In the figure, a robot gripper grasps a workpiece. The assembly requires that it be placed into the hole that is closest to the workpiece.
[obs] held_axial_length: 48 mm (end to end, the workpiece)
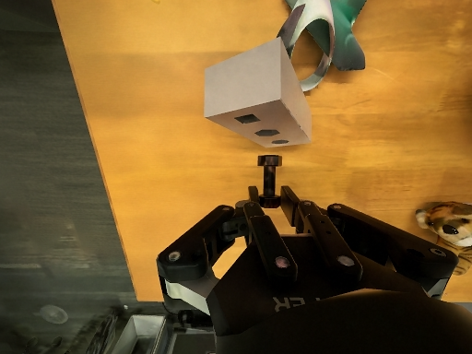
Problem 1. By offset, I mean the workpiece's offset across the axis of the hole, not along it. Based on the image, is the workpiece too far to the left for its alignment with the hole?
No

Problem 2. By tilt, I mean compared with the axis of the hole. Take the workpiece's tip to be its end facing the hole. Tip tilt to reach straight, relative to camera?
6° away from the camera.
